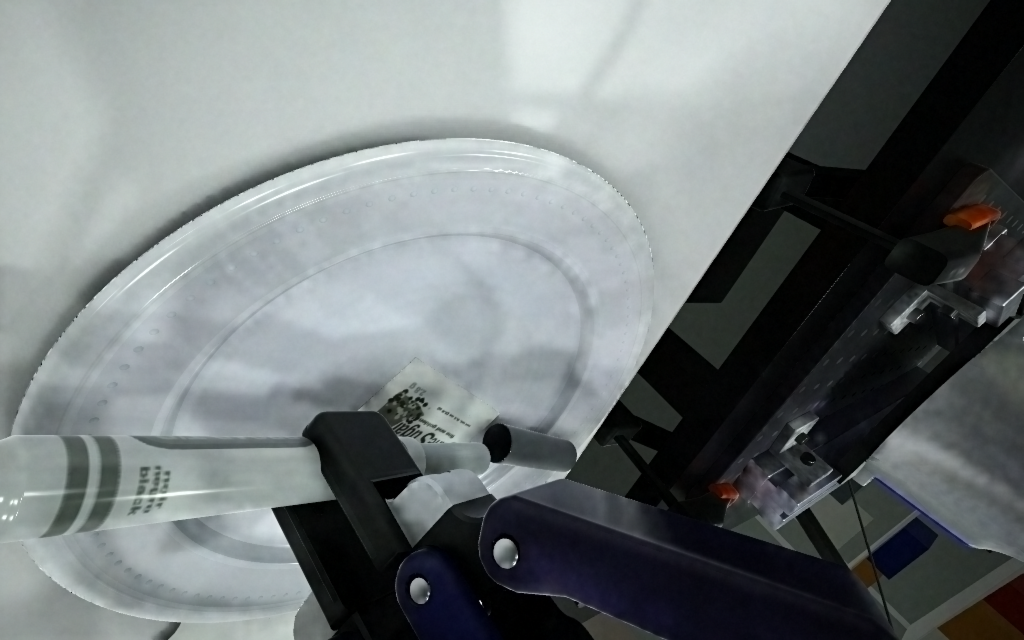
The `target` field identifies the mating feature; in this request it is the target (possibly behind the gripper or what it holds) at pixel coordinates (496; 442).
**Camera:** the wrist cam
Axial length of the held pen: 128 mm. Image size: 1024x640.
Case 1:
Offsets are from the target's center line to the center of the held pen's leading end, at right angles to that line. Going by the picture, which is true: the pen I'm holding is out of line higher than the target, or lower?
lower
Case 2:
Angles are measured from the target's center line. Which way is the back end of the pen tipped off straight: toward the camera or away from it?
The back end is tipped toward the camera.
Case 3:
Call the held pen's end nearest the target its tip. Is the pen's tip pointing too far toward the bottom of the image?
No
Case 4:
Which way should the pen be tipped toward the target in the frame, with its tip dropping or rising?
dropping
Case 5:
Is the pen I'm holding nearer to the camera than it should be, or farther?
It's nearer than it should be.
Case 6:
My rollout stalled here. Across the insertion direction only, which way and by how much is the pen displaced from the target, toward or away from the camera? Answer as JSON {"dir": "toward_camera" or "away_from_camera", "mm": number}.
{"dir": "toward_camera", "mm": 3}
